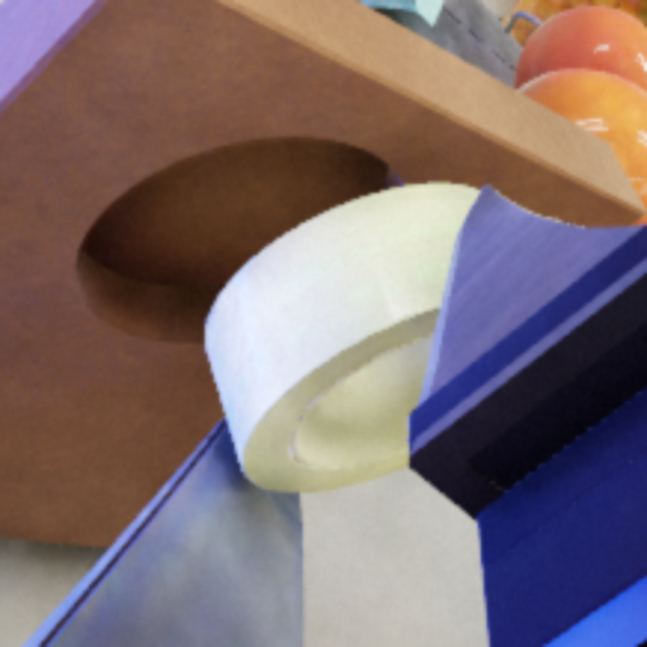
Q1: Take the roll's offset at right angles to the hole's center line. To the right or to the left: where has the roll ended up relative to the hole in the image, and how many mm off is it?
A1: To the right, 14.1 mm
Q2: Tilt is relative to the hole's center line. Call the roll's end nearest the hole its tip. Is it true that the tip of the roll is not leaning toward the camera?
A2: No
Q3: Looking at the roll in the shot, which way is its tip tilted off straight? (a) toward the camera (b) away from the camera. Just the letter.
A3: a
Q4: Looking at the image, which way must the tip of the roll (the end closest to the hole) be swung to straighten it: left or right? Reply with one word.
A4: right
